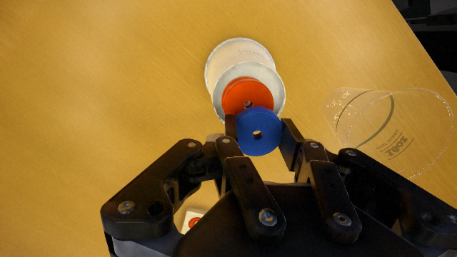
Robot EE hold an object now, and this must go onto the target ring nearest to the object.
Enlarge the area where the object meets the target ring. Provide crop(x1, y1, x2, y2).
crop(170, 70, 330, 230)
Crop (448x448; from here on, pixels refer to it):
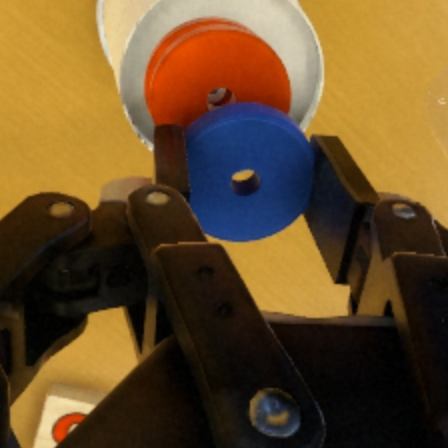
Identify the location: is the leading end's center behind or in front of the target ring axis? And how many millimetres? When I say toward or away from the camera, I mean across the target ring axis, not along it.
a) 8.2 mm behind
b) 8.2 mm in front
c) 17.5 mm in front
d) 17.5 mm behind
d
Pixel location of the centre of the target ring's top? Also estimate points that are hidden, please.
[221, 102]
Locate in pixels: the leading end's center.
[240, 165]
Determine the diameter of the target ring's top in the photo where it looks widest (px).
142 px
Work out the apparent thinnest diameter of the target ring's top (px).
132 px
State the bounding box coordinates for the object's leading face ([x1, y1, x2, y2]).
[170, 100, 309, 224]
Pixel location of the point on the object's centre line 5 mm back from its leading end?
[242, 174]
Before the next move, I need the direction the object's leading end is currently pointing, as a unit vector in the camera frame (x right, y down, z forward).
[-0.03, -0.45, 0.89]
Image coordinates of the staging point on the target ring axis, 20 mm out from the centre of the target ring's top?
[229, 127]
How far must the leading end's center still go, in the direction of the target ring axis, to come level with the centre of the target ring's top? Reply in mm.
3.1 mm
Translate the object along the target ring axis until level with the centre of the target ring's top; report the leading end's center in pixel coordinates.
[238, 161]
